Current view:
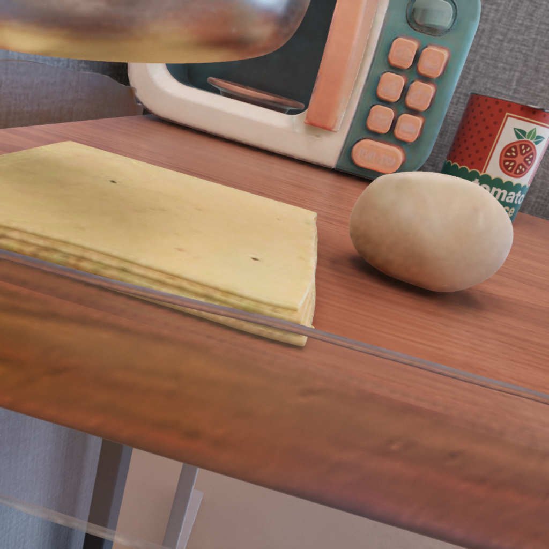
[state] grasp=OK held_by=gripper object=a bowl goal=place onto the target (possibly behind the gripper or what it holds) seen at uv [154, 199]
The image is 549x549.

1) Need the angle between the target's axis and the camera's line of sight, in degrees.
74°

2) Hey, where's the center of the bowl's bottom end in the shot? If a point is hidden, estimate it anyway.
[126, 39]

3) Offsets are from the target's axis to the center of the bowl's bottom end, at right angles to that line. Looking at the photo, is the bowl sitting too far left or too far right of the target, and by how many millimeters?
Too far left, 16 mm

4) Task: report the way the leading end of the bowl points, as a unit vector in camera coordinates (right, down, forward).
[-0.08, 0.85, 0.52]

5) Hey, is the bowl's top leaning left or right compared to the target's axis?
Left

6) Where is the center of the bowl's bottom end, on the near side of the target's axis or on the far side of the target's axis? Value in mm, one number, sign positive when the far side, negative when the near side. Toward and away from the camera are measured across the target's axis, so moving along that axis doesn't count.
4

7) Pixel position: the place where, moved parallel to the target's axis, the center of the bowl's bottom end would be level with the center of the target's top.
[104, 186]

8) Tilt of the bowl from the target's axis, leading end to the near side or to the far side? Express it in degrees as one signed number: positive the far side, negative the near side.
8

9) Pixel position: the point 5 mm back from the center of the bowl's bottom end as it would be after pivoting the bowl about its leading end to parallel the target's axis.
[128, 20]
